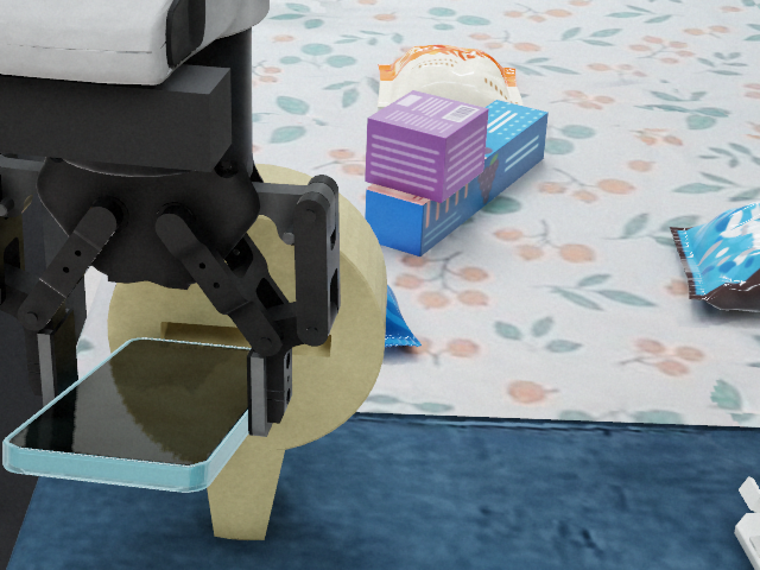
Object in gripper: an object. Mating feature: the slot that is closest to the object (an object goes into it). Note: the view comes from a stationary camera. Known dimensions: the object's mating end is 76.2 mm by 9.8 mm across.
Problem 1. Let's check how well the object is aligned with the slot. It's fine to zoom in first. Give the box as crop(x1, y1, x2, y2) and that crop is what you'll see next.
crop(10, 180, 400, 570)
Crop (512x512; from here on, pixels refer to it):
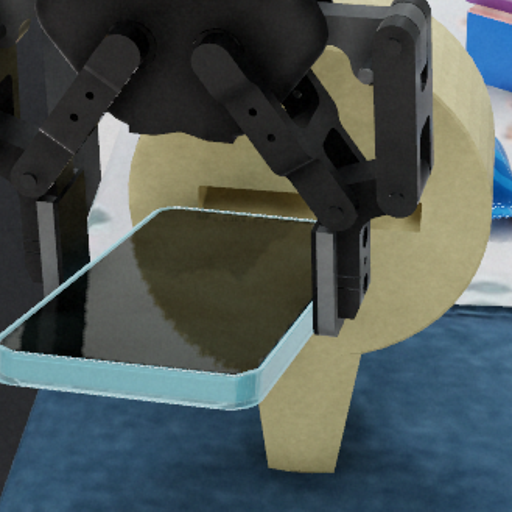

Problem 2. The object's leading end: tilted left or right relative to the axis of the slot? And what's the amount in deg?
right, 11°

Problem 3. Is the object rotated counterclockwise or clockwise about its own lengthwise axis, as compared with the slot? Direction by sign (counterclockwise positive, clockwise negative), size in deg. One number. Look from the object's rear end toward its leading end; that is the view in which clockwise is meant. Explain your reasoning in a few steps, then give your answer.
Across its leading end, its midline runs from (173,219) to (362,238)
Matched to the slot, that would run from (173,215) to (362,241)
So it's rolled about 2° counterclockwise
Final answer: 2

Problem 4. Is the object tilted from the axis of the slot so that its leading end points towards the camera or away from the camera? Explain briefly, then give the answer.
Leading end at (267,228)
50 mm back along its center line: (225,269)
If it were straight, that would be at (247,309)
The difference has a component of 30.3 px towards the camera
At about 2.59 px/mm, that's 30.3 / 2.59 = 11.7 mm
Its rear end leans asin(11.7 / 50) = 14° that way, so its leading end points away from the camera
Final answer: away
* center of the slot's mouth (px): (309,209)
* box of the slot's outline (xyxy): [198, 185, 422, 232]
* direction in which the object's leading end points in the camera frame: [0.15, -0.22, 0.96]
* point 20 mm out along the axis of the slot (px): (303,239)
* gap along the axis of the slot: 14.2 mm
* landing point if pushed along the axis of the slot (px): (272,207)
